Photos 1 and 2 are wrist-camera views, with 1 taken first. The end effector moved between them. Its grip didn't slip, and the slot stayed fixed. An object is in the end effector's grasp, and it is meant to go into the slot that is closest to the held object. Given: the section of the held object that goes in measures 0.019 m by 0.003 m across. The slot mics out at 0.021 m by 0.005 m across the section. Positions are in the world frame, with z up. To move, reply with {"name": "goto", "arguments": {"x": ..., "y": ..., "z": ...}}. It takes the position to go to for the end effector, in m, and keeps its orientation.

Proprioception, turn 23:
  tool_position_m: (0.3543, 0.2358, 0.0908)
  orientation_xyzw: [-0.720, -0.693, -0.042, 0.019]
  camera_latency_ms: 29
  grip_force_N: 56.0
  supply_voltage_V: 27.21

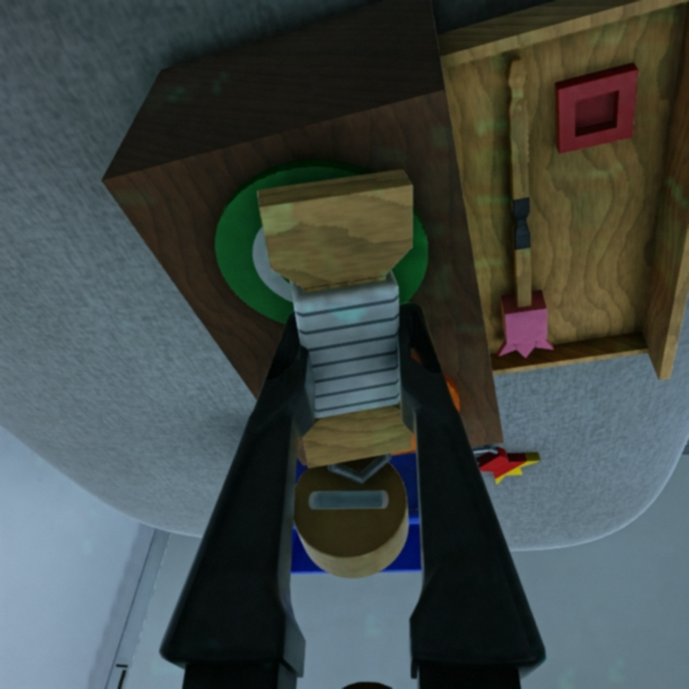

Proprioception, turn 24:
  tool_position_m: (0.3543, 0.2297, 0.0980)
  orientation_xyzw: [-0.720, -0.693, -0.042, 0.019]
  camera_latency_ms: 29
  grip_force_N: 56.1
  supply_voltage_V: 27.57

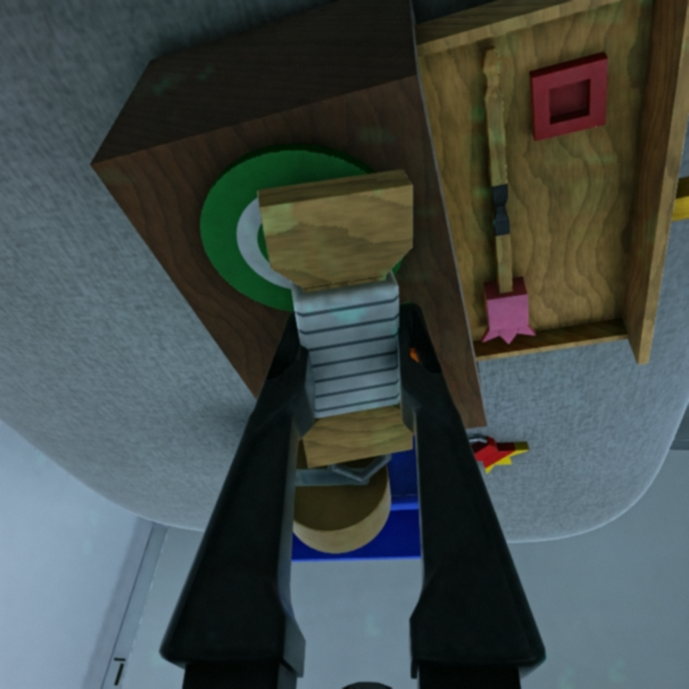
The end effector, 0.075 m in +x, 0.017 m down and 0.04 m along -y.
{"name": "goto", "arguments": {"x": 0.4293, "y": 0.1897, "z": 0.0810}}

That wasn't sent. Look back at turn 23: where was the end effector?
(0.3543, 0.2358, 0.0908)
